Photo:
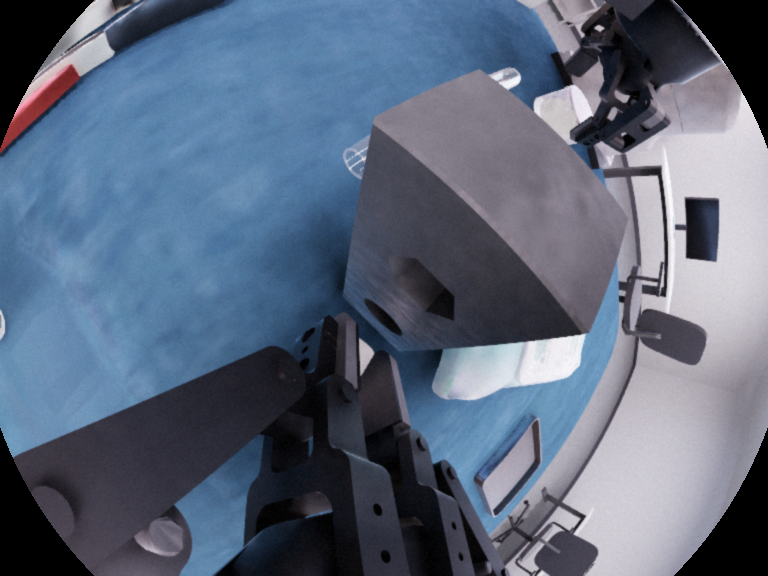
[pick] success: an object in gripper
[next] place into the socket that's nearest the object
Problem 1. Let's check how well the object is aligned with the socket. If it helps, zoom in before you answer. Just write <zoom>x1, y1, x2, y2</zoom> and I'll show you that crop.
<zoom>340, 280, 440, 380</zoom>
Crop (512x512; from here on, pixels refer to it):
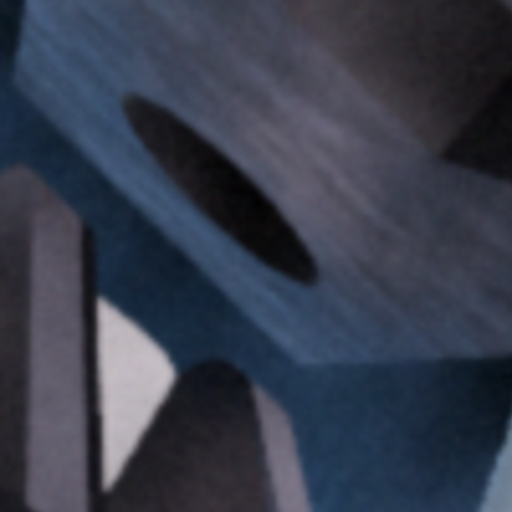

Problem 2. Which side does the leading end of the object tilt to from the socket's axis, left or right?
left

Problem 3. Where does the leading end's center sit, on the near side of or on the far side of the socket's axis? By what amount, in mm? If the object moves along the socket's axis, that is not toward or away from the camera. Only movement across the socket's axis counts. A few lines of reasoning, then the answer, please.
Leading end at [96, 318], socket at [218, 191]
Gap along the axis ≈ 13.4 mm
Pushed straight in, it lands at [211, 200]
Its miss has a component of 11.0 px to the far side
Scale that way ≈ 2.55 px/mm
Offset = 11.0 / 2.55 = 4.3 mm
Answer: far side, 4.3 mm

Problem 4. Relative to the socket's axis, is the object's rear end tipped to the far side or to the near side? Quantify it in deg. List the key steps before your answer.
If it were straight, the object would be seen about 85° from end-on
It's seen about 79° from end-on
Its rear end leans 85 - 79 = 6° to the near side, so its leading end points to the far side
Answer: near side, 6 deg
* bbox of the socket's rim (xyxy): [120, 93, 320, 286]
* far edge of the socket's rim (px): [200, 210]
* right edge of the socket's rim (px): [316, 285]
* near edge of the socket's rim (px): [240, 169]
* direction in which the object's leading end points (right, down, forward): [0.56, -0.73, 0.39]
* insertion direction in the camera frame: [0.68, -0.68, 0.28]
